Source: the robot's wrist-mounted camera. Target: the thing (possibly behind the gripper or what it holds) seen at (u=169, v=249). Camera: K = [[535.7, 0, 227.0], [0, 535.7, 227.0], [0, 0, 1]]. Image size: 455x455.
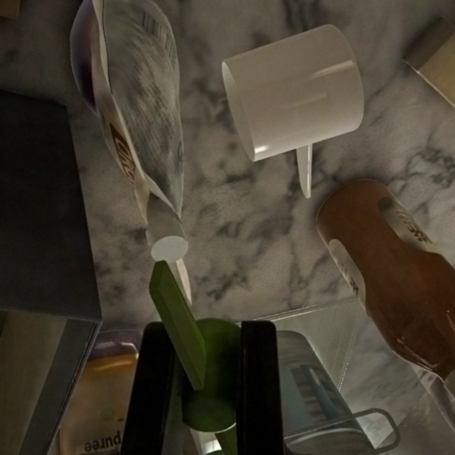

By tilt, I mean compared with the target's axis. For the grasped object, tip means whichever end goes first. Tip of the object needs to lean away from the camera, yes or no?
No
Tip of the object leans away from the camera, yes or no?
Yes
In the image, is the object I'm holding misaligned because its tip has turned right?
Yes
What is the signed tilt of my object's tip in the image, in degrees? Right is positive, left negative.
16.0°
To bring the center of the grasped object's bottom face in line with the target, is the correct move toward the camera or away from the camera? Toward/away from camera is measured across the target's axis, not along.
Toward
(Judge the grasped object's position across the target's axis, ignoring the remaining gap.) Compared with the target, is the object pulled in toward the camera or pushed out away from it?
Pushed out
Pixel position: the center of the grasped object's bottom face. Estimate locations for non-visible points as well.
(213, 340)
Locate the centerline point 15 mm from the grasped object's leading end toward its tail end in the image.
(209, 393)
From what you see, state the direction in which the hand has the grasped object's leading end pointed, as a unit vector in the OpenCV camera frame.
[0.03, -0.55, 0.84]
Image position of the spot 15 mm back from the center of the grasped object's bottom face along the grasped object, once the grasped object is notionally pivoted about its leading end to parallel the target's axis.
(231, 398)
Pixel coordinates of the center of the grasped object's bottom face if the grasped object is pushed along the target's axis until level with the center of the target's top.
(186, 259)
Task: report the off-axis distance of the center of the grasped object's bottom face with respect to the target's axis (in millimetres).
6.3
